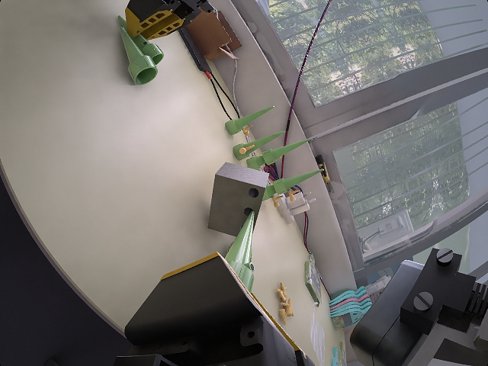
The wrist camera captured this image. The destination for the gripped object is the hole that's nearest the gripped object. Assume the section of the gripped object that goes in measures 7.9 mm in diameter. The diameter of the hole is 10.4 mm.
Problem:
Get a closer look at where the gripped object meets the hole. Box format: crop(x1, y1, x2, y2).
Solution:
crop(210, 160, 310, 260)
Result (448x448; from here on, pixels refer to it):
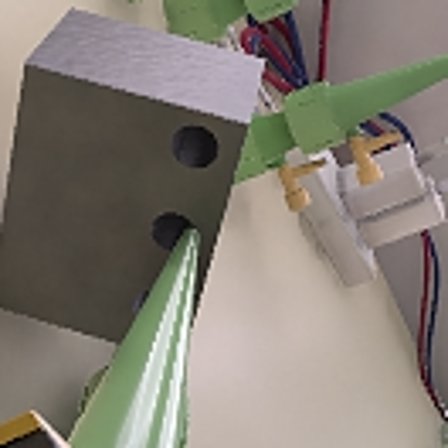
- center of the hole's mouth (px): [173, 232]
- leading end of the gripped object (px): [191, 233]
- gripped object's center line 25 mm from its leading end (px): [171, 297]
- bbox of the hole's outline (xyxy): [150, 212, 195, 251]
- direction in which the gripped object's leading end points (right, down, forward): [0.20, -0.40, 0.89]
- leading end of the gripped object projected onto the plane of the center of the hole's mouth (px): [192, 229]

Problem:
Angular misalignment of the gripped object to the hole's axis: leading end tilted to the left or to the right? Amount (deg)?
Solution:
0°

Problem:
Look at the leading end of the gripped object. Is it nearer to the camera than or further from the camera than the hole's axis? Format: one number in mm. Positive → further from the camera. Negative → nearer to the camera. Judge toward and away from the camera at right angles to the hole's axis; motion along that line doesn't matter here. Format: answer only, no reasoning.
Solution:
-2.3

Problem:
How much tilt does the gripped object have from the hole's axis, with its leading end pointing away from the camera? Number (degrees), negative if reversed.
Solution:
0
